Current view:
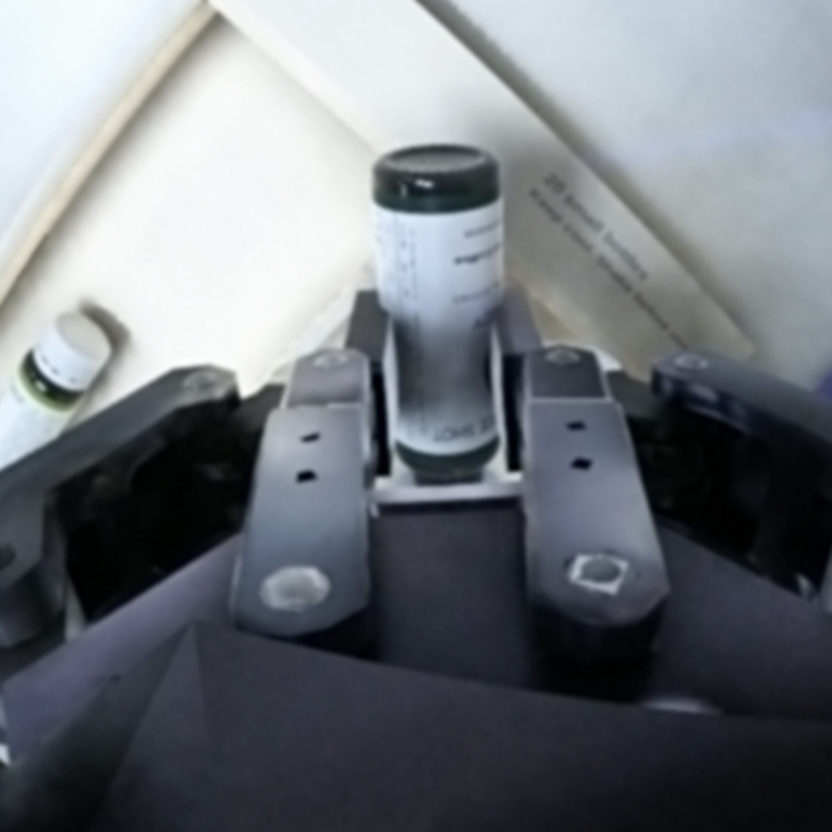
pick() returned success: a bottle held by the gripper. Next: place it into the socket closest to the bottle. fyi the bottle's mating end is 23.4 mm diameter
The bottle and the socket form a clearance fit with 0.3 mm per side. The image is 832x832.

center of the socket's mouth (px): [447, 487]
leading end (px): [448, 473]
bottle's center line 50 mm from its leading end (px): [439, 260]
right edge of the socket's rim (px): [502, 485]
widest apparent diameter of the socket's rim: 109 px
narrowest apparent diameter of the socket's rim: 57 px
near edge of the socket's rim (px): [448, 517]
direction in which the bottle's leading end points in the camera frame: [0.02, 0.87, 0.49]
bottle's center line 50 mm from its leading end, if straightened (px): [441, 250]
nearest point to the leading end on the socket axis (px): [447, 476]
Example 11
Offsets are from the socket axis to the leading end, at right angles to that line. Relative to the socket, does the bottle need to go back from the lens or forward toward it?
Forward toward the lens, 2 mm.
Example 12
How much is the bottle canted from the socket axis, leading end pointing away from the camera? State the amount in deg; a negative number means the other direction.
7
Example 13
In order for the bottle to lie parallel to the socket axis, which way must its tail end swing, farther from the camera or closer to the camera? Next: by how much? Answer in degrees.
farther, 7 deg
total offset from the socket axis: 2 mm
